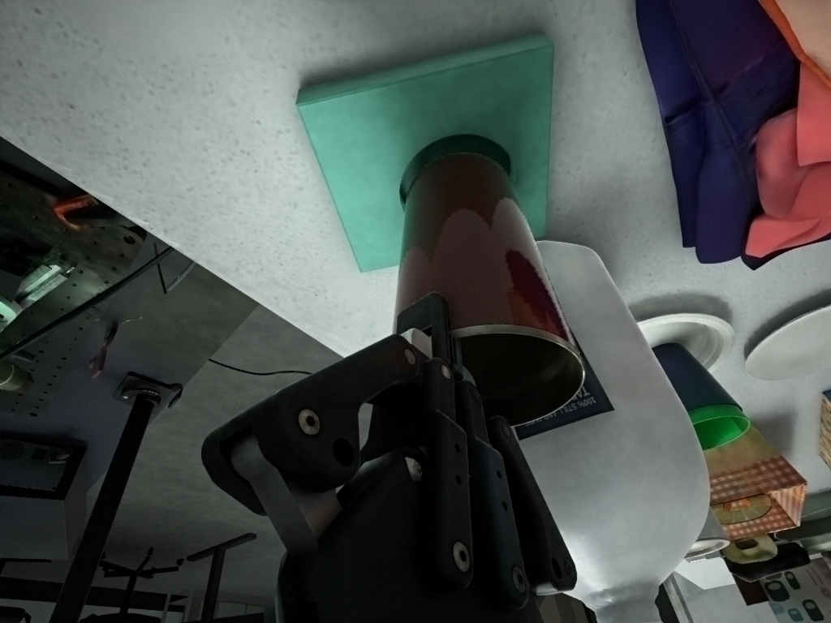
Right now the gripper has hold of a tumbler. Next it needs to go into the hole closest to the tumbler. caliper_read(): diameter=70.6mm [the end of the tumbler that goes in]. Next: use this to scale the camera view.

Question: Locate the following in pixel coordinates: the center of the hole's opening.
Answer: (457, 190)
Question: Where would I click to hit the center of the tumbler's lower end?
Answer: (459, 199)
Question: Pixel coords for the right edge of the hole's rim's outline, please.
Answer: (515, 172)
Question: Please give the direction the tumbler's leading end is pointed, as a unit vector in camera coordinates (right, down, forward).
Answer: [-0.02, -0.77, 0.63]
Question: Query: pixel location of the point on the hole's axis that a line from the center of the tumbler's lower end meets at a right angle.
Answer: (459, 194)
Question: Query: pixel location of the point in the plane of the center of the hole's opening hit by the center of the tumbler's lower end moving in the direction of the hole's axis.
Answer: (457, 195)
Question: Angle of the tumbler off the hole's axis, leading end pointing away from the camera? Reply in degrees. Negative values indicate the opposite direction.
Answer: -1
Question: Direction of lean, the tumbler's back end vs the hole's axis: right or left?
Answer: Left
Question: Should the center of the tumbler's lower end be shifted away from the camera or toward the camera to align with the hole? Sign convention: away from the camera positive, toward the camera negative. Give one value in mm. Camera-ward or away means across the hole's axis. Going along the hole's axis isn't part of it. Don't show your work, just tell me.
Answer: -3.3
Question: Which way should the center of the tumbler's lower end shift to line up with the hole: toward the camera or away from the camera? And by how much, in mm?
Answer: 3.3 mm toward
